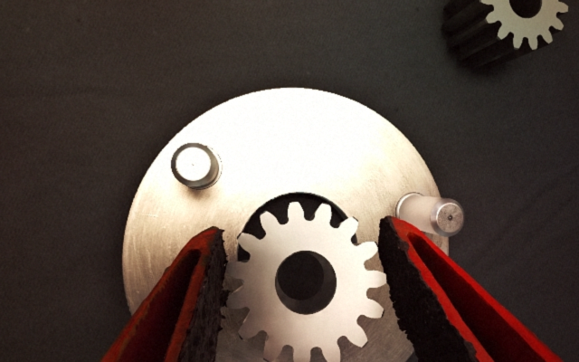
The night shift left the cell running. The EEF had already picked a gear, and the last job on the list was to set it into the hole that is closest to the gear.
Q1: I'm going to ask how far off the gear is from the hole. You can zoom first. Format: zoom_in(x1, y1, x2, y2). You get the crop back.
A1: zoom_in(130, 92, 400, 362)
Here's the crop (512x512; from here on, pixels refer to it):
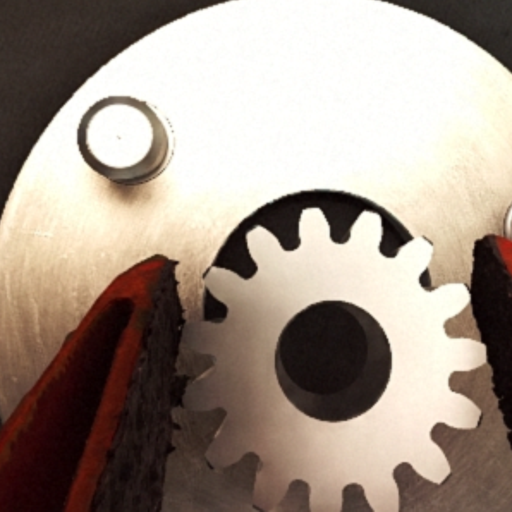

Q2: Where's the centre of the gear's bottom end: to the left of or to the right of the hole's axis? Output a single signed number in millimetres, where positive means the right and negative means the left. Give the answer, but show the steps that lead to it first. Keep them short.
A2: Leading end at [323, 348], hole at [321, 306]
Gap along the axis ≈ 29.3 mm
Pushed straight in, it lands at [294, 311]
Its miss has a component of 26.5 px to the left
Scale that way ≈ 4.53 px/mm
Offset = 26.5 / 4.53 = 5.8 mm
Final answer: -5.8

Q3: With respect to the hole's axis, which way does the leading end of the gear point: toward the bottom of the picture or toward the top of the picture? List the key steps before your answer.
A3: Leading end at [323, 348]
20 mm back along its center line: [330, 356]
If it were straight, that would be at [353, 386]
The difference has a component of 29.2 px toward the top of the picture
At about 6.99 px/mm, that's 29.2 / 6.99 = 4.2 mm
Its tail end leans asin(4.2 / 20) = 12° that way, so its leading end points toward the bottom of the picture
Final answer: down

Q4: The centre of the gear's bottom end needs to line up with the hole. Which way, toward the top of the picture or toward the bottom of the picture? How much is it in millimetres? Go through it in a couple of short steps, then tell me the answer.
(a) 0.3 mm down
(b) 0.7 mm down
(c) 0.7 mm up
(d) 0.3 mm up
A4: Leading end at [323, 348], hole at [321, 306]
Gap along the axis ≈ 29.3 mm
Pushed straight in, it lands at [294, 311]
Its miss has a component of 3.4 px toward the bottom of the picture
Scale that way ≈ 4.6 px/mm
Offset = 3.4 / 4.6 = 0.7 mm
Final answer: c

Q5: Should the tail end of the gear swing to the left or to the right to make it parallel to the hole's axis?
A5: right

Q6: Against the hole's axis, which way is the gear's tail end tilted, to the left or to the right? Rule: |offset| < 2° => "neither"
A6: left

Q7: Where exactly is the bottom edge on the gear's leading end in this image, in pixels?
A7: [325, 480]

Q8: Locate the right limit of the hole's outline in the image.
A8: [431, 302]

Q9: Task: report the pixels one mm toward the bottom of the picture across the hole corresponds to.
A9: 4.6

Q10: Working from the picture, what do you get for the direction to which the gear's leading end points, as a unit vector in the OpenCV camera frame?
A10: [-0.02, 0.20, 0.98]
